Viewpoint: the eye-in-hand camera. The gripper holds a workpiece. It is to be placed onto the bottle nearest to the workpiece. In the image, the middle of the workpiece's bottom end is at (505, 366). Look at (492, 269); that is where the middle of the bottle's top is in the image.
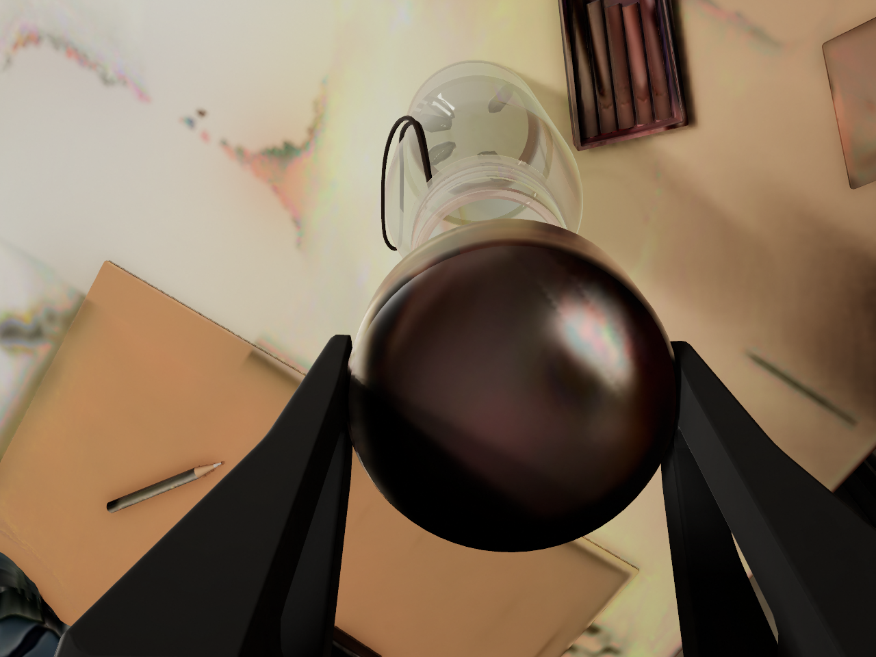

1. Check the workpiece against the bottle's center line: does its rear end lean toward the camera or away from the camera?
Toward

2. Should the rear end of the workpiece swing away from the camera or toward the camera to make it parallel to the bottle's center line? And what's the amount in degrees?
Away, 4°

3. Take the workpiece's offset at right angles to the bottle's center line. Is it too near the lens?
Yes
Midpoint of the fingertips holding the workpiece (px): (507, 360)
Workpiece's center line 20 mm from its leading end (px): (511, 406)
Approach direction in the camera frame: [0.01, -0.35, 0.94]
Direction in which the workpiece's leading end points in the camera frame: [0.02, -0.28, 0.96]
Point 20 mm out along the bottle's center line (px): (495, 291)
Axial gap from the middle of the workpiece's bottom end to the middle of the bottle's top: 104 mm
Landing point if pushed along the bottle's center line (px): (486, 221)
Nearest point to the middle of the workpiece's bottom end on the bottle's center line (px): (515, 436)
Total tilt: 4°
